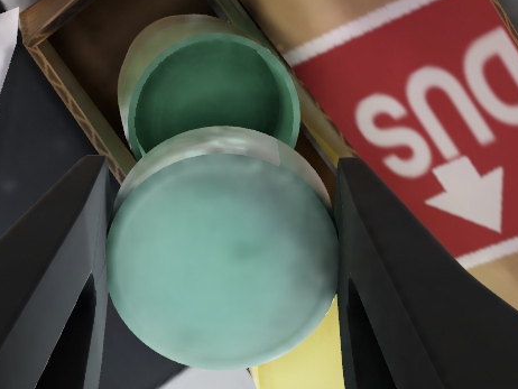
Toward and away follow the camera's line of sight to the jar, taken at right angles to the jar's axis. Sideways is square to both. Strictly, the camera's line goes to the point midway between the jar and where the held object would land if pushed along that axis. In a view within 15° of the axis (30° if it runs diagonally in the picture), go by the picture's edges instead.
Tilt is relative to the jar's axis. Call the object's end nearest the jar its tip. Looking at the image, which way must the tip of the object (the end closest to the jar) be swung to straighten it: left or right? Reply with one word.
left
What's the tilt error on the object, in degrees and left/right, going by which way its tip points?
12.8° right
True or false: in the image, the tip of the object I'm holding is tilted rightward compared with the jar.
True
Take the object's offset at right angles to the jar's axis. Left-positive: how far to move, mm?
-6.9 mm
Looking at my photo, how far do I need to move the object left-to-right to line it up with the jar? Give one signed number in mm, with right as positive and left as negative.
+6.9 mm
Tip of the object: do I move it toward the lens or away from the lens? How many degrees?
Away from the lens, 3.5°
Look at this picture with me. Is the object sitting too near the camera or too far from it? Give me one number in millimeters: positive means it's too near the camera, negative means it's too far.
-11.9 mm
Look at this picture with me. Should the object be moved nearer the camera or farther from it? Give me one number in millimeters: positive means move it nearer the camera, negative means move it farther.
+11.9 mm
